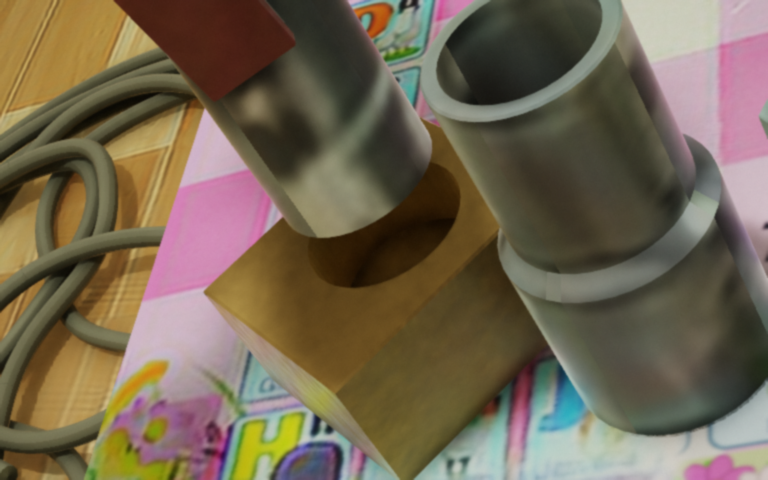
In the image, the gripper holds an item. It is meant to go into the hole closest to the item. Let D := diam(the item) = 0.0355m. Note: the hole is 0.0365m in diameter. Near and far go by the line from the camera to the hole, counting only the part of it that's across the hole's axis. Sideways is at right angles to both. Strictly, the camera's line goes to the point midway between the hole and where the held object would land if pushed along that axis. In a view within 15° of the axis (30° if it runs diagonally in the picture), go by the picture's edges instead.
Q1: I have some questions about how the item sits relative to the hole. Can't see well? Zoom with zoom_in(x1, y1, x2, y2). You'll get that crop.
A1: zoom_in(190, 0, 570, 380)
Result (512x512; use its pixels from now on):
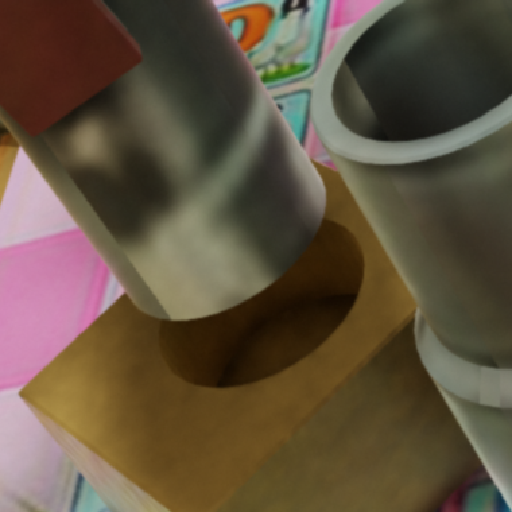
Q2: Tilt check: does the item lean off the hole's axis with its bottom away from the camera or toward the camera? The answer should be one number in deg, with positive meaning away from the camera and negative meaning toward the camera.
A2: -2
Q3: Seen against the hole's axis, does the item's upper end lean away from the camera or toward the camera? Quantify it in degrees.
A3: Away, 2°
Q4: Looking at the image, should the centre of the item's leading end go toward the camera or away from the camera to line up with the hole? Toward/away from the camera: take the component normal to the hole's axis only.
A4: Toward
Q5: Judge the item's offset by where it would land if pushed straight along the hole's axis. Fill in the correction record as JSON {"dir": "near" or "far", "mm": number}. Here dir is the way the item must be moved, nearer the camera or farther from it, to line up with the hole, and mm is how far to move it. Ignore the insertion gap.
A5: {"dir": "near", "mm": 3.3}
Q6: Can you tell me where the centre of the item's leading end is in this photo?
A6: (224, 236)
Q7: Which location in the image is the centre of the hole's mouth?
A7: (259, 299)
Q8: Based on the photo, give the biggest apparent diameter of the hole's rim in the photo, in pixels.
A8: 227 px
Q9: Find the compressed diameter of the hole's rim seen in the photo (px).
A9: 139 px
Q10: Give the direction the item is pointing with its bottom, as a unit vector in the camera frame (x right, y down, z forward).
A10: [0.45, 0.67, 0.59]
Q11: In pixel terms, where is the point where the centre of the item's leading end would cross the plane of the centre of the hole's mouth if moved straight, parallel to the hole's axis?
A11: (257, 286)
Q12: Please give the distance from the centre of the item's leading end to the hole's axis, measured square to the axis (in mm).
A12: 3.4 mm
